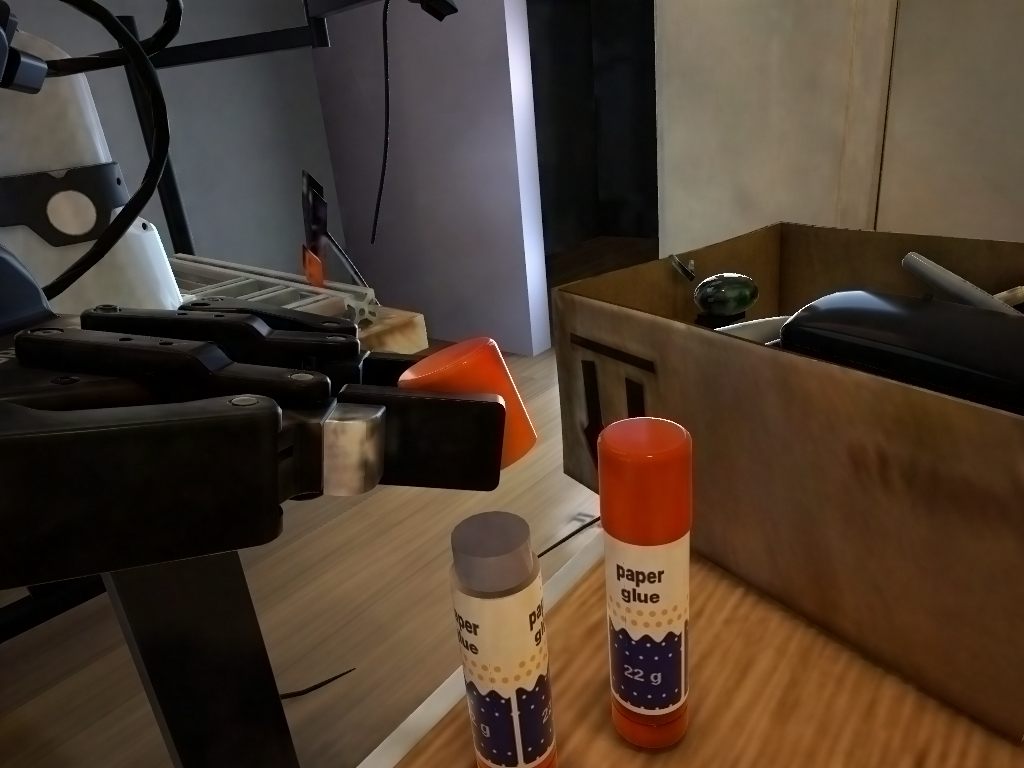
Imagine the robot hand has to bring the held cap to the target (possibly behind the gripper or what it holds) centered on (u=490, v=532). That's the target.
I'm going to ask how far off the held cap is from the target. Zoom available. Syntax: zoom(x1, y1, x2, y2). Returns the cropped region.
zoom(340, 280, 660, 600)
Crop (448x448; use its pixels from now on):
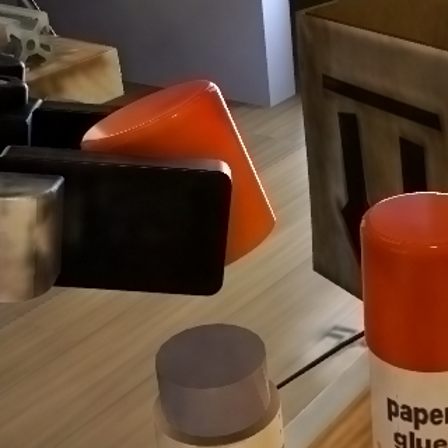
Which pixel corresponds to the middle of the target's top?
(210, 354)
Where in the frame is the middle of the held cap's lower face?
(209, 246)
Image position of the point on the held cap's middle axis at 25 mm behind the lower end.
(152, 124)
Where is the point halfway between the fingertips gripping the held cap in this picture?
(225, 195)
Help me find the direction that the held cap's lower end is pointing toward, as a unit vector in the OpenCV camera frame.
[0.38, 0.88, 0.27]
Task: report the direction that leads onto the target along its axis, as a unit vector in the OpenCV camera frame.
[0.09, 0.92, 0.37]
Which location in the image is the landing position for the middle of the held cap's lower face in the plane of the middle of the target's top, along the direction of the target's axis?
(221, 356)
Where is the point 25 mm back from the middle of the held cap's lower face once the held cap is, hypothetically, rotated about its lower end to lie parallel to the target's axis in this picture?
(194, 118)
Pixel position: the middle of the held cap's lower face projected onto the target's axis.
(197, 245)
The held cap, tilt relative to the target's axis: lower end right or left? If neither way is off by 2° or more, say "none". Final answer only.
right
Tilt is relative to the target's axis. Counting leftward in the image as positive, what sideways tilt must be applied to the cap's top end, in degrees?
-17°
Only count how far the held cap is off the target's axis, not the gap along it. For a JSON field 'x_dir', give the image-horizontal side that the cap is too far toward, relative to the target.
right
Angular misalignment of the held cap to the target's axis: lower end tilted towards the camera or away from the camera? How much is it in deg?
towards, 7°
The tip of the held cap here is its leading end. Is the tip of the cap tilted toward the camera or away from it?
toward
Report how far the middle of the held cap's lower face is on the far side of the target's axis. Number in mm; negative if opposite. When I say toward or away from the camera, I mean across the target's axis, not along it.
-1.1
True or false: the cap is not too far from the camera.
True
